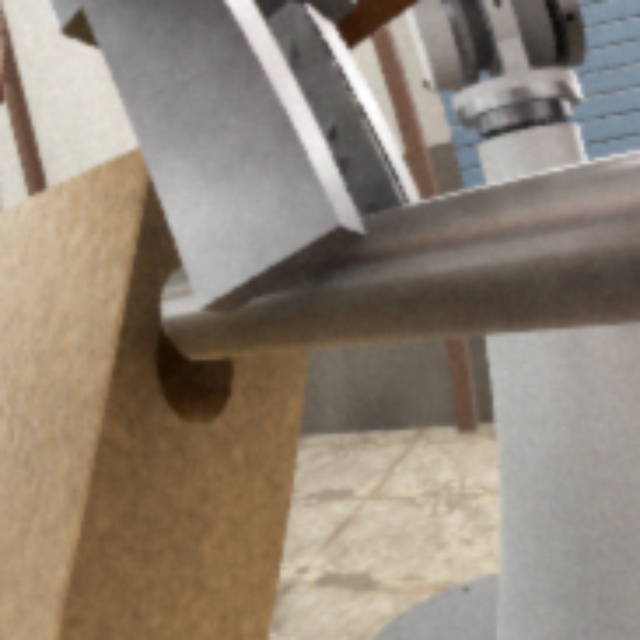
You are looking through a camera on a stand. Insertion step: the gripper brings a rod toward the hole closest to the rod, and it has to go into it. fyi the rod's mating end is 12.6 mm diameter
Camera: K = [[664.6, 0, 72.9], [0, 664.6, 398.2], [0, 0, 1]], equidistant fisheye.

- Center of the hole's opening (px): (197,364)
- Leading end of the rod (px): (184,315)
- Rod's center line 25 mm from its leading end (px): (378,279)
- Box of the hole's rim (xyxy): [155, 303, 233, 425]
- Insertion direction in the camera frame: [-0.65, 0.06, 0.76]
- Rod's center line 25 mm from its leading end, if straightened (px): (379,279)
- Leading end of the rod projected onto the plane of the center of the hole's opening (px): (171,317)

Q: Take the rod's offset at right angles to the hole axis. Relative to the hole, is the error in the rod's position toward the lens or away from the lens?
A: Toward the lens

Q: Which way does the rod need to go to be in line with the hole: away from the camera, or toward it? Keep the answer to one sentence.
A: It needs to go away from the camera.

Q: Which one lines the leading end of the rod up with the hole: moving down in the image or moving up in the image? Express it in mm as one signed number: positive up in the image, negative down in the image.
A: -6.1

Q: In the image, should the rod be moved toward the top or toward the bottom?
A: Bottom
